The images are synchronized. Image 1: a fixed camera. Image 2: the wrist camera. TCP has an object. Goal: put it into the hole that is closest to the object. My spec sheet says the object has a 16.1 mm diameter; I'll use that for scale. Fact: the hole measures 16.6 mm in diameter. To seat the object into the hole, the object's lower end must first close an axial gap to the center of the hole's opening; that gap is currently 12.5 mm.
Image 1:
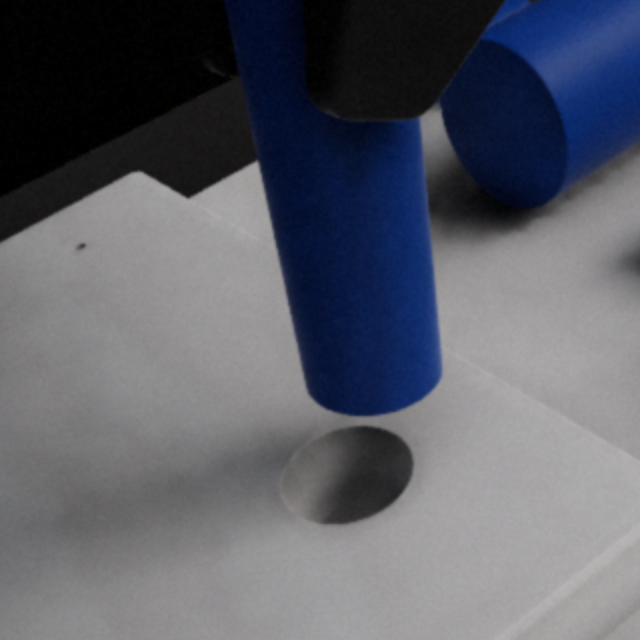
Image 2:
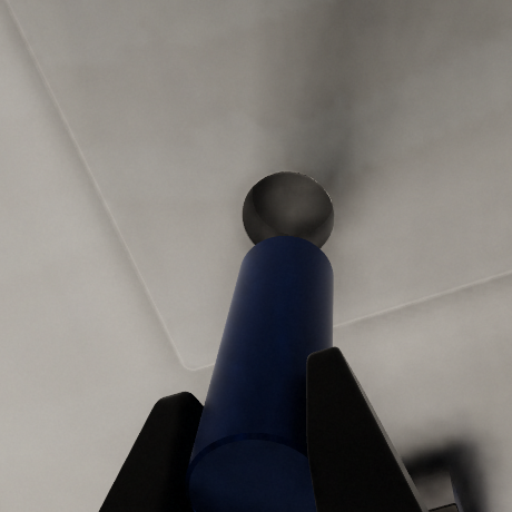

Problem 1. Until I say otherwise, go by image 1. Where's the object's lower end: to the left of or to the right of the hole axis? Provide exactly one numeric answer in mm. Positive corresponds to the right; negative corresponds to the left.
+6.7
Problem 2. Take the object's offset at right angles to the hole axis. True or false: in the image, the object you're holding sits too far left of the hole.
False
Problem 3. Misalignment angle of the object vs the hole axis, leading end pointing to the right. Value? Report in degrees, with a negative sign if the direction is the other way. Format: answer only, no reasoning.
-6
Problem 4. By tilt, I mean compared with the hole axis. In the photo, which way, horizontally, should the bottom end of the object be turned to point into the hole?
Right
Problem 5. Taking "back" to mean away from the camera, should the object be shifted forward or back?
forward
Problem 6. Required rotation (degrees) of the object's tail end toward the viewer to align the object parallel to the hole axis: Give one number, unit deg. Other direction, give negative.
+1
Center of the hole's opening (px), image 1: (345, 472)
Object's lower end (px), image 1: (373, 375)
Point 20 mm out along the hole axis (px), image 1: (303, 348)
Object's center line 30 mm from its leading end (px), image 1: (336, 129)
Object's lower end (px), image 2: (286, 276)
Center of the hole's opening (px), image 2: (288, 216)
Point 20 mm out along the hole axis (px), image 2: (278, 255)
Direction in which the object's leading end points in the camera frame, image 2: [0.00, -0.44, 0.90]
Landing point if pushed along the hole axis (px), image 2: (292, 251)
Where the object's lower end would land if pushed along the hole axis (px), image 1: (394, 450)
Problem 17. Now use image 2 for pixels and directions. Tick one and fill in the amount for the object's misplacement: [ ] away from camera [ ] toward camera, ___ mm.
Away from camera, 6.5 mm
